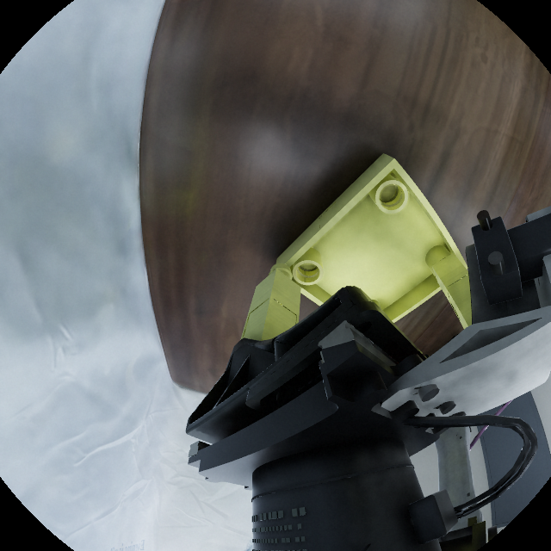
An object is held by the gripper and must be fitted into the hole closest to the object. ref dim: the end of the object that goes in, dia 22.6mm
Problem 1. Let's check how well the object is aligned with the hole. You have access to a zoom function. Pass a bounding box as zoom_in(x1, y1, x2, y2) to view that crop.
zoom_in(200, 220, 330, 350)
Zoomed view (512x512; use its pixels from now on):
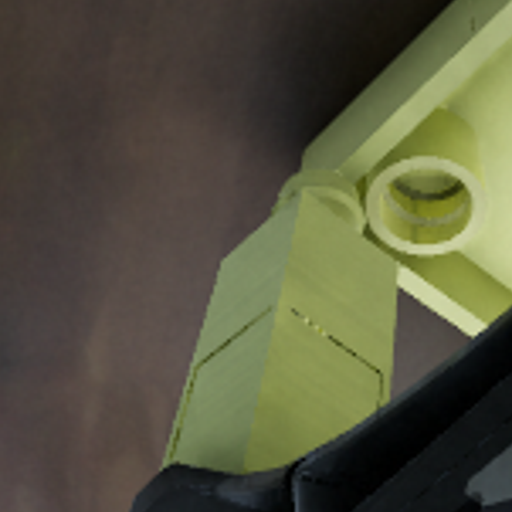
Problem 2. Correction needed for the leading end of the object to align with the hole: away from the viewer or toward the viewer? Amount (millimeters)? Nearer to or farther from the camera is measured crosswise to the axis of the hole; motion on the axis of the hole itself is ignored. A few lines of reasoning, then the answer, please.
Leading end at (320, 199), hole at (426, 207)
Gap along the axis ≈ 4.1 mm
Pushed straight in, it lands at (321, 190)
Its miss has a component of 9.8 px toward the viewer
Scale that way ≈ 3.12 px/mm
Offset = 9.8 / 3.12 = 3.1 mm
So: Away, 3.1 mm
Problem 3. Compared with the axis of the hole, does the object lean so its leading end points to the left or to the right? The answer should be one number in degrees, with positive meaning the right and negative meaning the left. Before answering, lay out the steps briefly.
Leading end at (320, 199)
50 mm back along its center line: (295, 334)
If it were straight, that would be at (299, 336)
The difference has a component of 4.8 px to the left
At about 4.65 px/mm, that's 4.8 / 4.65 = 1.0 mm
Its rear end leans asin(1.0 / 50) = 1° that way, so its leading end points to the right
So: 1
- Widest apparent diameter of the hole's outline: 95 px
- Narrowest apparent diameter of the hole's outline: 76 px
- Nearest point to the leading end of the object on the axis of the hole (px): (426, 217)
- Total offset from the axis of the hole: 27.7 mm
